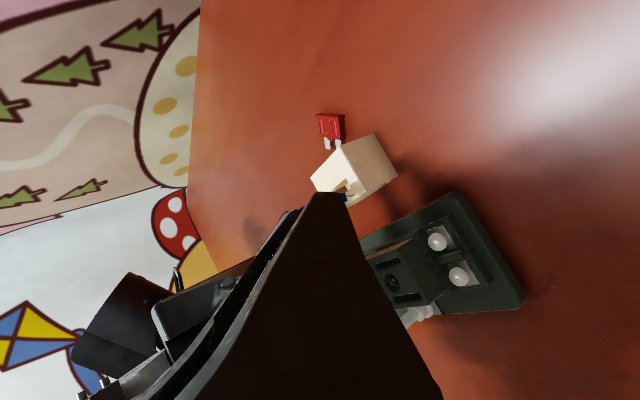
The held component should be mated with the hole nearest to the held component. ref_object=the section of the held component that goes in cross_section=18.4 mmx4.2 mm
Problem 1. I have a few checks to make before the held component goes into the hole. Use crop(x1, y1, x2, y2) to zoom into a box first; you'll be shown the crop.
crop(290, 150, 390, 250)
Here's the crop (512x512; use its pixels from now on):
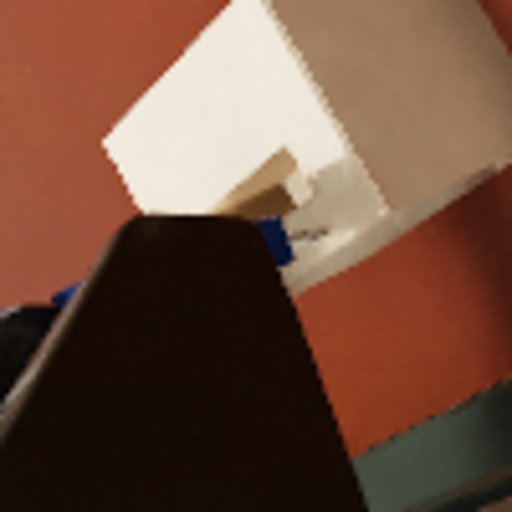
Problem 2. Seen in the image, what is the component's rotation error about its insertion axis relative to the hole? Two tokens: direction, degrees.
clockwise 6.9
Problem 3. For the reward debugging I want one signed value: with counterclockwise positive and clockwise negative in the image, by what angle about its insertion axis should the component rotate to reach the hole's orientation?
6.9°
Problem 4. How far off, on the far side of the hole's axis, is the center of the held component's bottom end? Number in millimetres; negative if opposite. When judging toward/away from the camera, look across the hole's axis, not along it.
-5.9
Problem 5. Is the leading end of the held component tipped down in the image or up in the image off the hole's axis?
down
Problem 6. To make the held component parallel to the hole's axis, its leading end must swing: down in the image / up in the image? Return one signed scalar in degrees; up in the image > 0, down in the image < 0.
+7.8
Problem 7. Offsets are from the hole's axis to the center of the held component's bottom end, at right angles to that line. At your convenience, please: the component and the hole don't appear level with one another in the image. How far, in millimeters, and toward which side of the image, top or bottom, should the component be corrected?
Toward the top, 4.7 mm
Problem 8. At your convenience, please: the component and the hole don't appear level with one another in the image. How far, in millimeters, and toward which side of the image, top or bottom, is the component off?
Toward the bottom, 4.7 mm
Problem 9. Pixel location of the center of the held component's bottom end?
(288, 247)
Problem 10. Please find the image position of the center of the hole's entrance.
(251, 208)
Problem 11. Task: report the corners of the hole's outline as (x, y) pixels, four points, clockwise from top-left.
(194, 221), (286, 143), (314, 193), (219, 267)
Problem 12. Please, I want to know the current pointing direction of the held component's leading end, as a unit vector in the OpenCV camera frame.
[0.78, -0.21, 0.59]
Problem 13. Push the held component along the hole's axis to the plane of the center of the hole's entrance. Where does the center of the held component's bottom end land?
(306, 239)
